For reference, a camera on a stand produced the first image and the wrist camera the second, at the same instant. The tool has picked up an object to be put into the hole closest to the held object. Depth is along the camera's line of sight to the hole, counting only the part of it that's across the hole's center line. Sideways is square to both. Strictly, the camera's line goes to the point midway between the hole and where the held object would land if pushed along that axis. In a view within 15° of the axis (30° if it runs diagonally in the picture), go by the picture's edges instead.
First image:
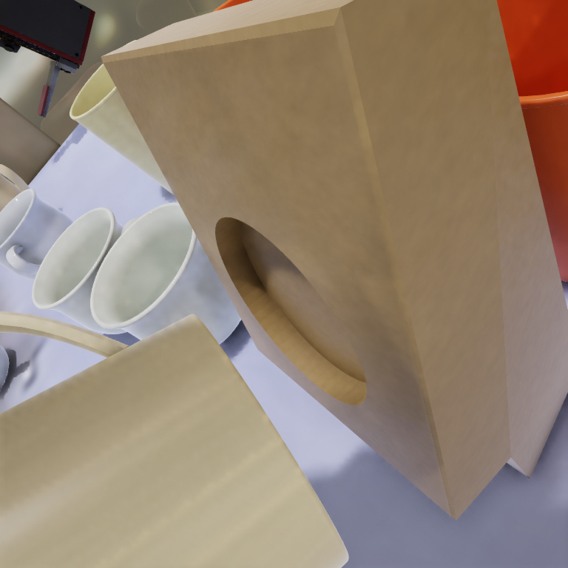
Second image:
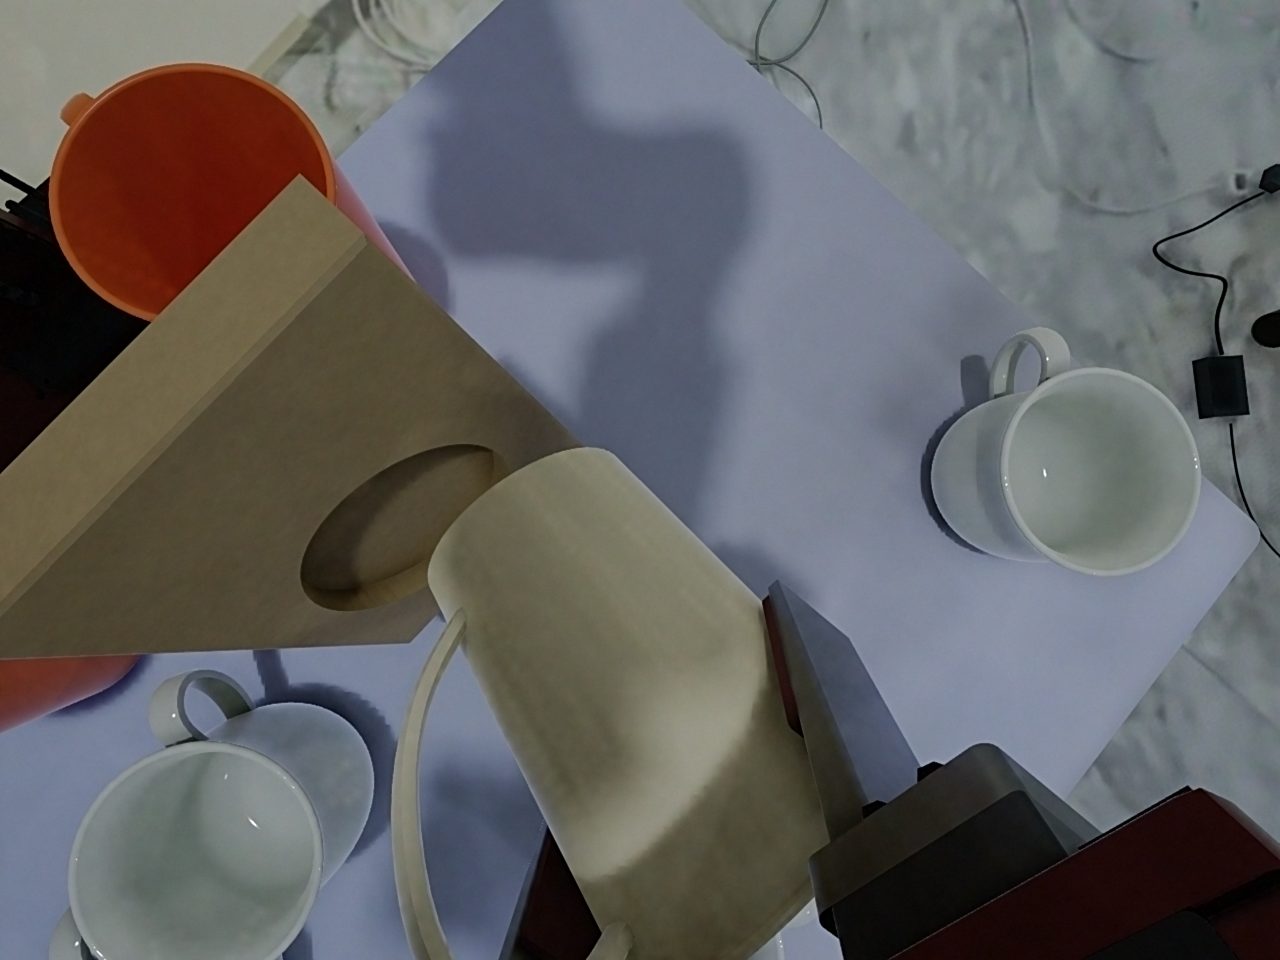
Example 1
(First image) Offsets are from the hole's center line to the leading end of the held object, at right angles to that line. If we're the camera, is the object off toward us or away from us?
toward us
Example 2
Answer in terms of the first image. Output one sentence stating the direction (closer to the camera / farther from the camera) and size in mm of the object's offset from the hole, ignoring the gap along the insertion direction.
The object is 18 mm closer to the camera.
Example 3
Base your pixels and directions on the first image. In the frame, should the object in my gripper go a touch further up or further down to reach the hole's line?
up
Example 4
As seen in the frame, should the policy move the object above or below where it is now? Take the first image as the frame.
Above
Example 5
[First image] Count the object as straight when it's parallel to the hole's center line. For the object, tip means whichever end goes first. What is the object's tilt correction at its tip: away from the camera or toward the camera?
The tip needs 3° away from the camera.
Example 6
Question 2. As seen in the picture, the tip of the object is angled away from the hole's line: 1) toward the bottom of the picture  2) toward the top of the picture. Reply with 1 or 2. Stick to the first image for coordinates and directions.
1
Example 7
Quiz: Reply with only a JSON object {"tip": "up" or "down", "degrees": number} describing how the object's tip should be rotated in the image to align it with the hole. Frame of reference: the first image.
{"tip": "up", "degrees": 5}
